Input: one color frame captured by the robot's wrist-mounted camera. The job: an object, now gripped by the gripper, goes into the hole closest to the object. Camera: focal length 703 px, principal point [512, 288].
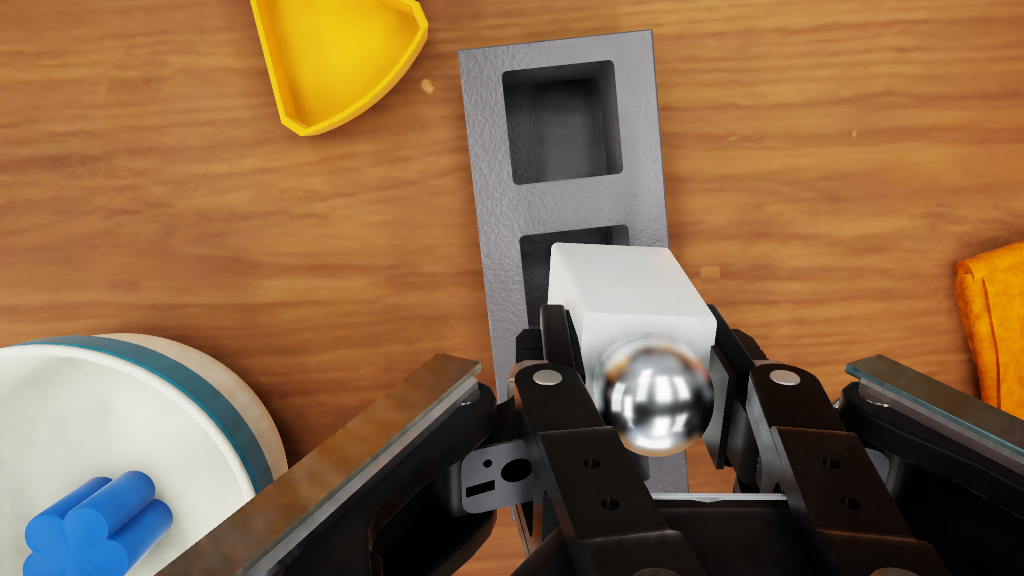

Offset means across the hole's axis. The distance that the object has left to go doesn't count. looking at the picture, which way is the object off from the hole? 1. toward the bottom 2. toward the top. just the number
1

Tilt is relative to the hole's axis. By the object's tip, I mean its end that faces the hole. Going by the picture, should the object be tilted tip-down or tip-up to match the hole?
tip-down

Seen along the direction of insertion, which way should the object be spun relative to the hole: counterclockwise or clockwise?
It should be spun counterclockwise.

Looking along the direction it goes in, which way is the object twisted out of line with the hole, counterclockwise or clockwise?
It's twisted 9° clockwise out of line.

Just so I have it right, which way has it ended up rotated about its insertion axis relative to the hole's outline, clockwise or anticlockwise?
Clockwise

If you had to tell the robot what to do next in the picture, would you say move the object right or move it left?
I'd say move it left.

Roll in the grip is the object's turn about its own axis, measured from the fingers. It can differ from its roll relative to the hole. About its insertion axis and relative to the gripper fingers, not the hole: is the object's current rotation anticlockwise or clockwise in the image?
clockwise

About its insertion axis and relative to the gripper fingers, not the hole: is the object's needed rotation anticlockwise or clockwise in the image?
anticlockwise

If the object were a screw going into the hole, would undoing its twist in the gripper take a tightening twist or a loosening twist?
It would take a loosening twist of 3 degrees.
